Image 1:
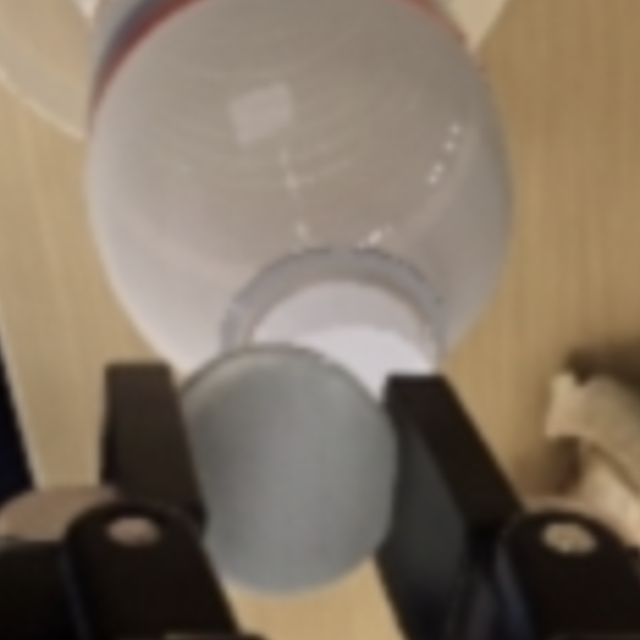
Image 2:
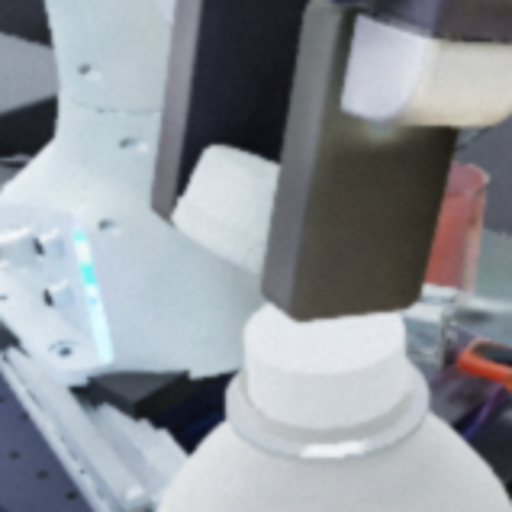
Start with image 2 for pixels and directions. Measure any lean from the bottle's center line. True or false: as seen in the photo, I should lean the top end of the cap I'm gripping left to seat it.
True

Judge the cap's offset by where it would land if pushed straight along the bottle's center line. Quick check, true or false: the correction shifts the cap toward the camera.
True

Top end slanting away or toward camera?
away

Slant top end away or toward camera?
toward

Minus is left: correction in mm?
7.5 mm

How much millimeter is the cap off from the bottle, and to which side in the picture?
7.5 mm to the left
